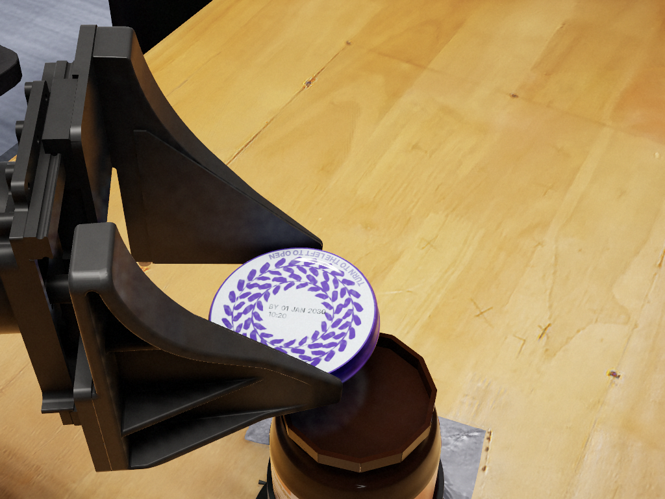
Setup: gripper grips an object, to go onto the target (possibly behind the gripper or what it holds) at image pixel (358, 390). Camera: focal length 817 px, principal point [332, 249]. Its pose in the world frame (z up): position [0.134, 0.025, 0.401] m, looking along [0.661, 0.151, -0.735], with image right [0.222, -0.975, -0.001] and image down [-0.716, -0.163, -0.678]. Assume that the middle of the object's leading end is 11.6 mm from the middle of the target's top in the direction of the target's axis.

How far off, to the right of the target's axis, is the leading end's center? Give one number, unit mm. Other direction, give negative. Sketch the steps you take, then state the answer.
Leading end at [294, 324], target at [358, 390]
Gap along the axis ≈ 11.6 mm
Pushed straight on, it lands at [295, 342]
Its miss has a component of 61.9 px left
Scale that way ≈ 2.55 px/mm
Offset = 61.9 / 2.55 = 24.3 mm
Answer: -24.3
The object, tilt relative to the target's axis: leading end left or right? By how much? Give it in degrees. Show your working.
Leading end at [294, 324]
10 mm back along its center line: [292, 309]
If it were straight, that would be at [293, 308]
The difference has a component of 1.7 px left
At about 2.62 px/mm, that's 1.7 / 2.62 = 0.6 mm
Its rear end leans asin(0.6 / 10) = 3° that way, so its leading end points right
Answer: right, 3°
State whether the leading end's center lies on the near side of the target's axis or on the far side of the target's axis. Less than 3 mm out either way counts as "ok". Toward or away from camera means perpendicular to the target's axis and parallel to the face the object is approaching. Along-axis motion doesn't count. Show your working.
Leading end at [294, 324], target at [358, 390]
Gap along the axis ≈ 11.6 mm
Pushed straight on, it lands at [295, 342]
Its miss has a component of 48.8 px to the far side
Scale that way ≈ 2.12 px/mm
Offset = 48.8 / 2.12 = 23.0 mm
Answer: far side
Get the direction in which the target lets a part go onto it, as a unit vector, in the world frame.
[0.00, 0.00, -1.00]
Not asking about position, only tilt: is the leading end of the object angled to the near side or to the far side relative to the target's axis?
far side
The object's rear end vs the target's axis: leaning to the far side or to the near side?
near side
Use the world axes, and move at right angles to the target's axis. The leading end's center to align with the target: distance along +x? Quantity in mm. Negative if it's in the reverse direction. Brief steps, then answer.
Move right ≈ 24.2 mm, along [0.24, -0.97, 0.00]
Move to the far side ≈ -23.0 mm, along [0.97, 0.24, 0.00]
x: 24.2 × 0.24 + -23.0 × 0.97 = -16.5 mm
Answer: -16.5
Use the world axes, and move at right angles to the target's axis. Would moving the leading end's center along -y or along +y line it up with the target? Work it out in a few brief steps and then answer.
Move right ≈ 24.2 mm, along [0.24, -0.97, 0.00]
Move to the far side ≈ -23.0 mm, along [0.97, 0.24, 0.00]
y: 24.2 × -0.97 + -23.0 × 0.24 = -29.0 mm
Answer: -y
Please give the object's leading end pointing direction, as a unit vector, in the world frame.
[0.05, -0.06, -1.00]
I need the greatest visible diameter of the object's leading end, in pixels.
171 px
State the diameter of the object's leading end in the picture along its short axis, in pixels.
139 px
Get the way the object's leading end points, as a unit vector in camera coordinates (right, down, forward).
[0.07, 0.65, 0.76]
